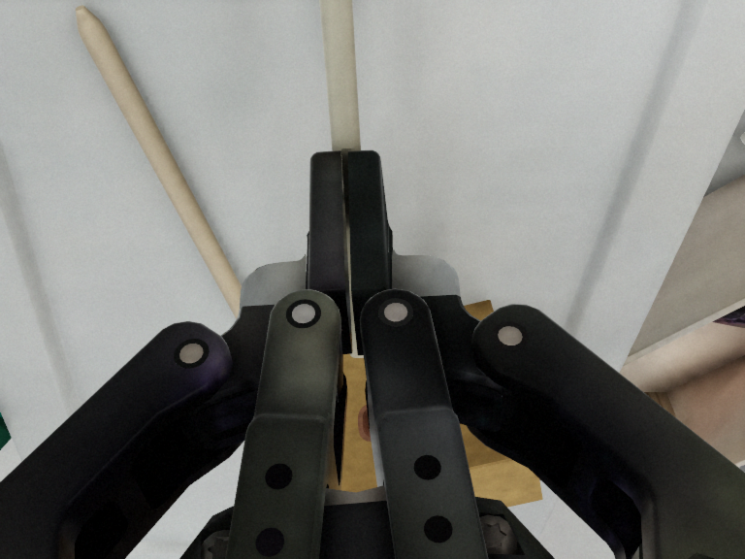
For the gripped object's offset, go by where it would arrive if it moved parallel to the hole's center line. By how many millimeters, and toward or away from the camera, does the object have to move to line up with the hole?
7.5 mm toward the camera.
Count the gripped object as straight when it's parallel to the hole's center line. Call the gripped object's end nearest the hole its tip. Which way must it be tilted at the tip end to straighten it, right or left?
right
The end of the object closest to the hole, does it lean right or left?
It leans left.
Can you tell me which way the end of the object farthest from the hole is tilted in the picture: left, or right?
Right
